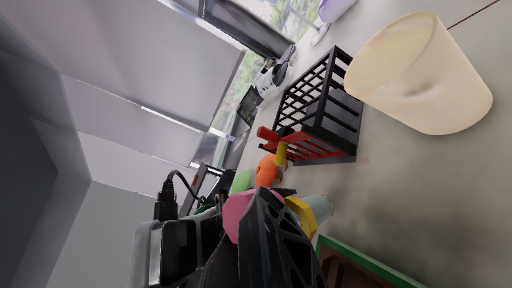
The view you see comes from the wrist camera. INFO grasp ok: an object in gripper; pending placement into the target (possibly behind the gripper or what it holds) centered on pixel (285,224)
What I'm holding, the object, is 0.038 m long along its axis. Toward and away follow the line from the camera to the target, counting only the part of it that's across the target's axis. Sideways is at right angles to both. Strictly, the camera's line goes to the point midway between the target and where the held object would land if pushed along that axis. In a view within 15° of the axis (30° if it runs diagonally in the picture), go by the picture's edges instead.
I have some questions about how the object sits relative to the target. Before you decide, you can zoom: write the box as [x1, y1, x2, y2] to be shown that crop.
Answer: [220, 120, 350, 250]
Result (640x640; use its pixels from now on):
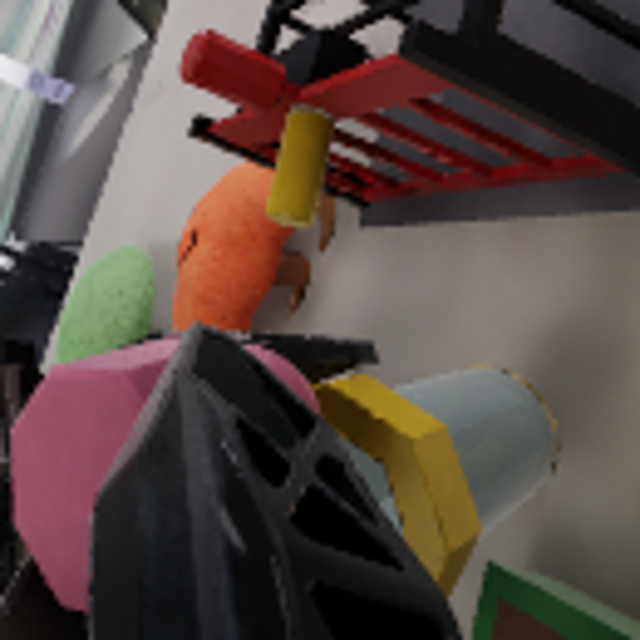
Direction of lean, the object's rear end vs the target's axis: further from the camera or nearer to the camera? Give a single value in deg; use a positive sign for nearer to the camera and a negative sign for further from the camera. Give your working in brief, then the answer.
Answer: Leading end at [266, 416]
30 mm back along its center line: [133, 473]
If it were straight, that would be at [136, 449]
The difference has a component of 10.8 px further from the camera
At about 6.42 px/mm, that's 10.8 / 6.42 = 1.7 mm
Its rear end leans asin(1.7 / 30) = 3° that way, so its leading end points nearer to the camera
Answer: -3
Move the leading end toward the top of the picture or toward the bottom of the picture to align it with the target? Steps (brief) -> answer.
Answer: Leading end at [266, 416], target at [321, 515]
Gap along the axis ≈ 5.5 mm
Pushed straight in, it lands at [284, 411]
Its miss has a component of 110.3 px toward the top of the picture
Scale that way ≈ 7.31 px/mm
Offset = 110.3 / 7.31 = 15.1 mm
Answer: Down
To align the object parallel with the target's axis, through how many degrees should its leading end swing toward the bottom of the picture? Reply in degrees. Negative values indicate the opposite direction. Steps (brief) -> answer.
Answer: Leading end at [266, 416]
30 mm back along its center line: [133, 473]
If it were straight, that would be at [136, 449]
The difference has a component of 21.6 px toward the bottom of the picture
At about 8.97 px/mm, that's 21.6 / 8.97 = 2.4 mm
Its rear end leans asin(2.4 / 30) = 5° that way, so its leading end points toward the top of the picture
Answer: 5
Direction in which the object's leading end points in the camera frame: [0.62, 0.06, 0.78]
